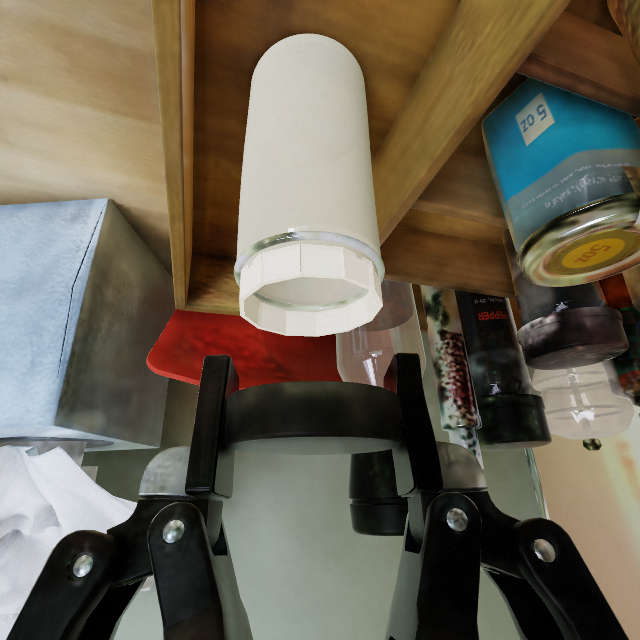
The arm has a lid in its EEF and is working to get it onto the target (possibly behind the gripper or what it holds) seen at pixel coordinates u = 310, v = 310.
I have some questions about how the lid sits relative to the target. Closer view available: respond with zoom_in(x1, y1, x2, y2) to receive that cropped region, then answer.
zoom_in(180, 230, 430, 480)
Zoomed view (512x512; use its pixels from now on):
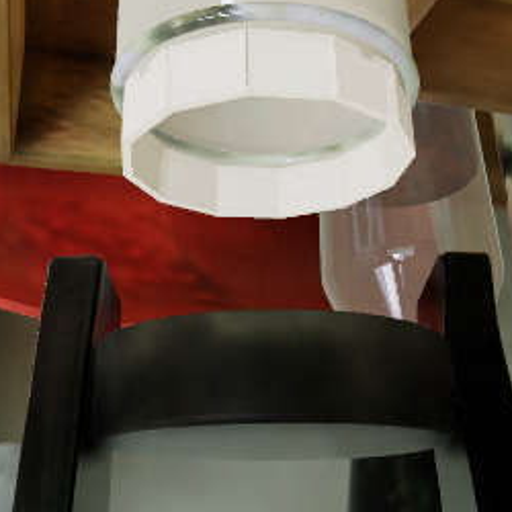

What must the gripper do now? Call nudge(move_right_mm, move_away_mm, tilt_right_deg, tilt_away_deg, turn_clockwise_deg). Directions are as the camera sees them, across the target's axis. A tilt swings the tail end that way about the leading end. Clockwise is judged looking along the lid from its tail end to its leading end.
nudge(0.0, -6.4, 1, 0, 0)
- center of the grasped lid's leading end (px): (273, 351)
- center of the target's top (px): (267, 165)
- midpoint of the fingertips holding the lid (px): (272, 262)
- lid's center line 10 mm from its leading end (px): (275, 422)
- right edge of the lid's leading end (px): (447, 347)
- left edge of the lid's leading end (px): (99, 355)
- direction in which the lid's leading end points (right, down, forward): [-0.02, -0.91, 0.41]
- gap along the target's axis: 27 mm
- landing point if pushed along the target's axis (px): (268, 182)
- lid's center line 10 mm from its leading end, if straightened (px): (276, 422)
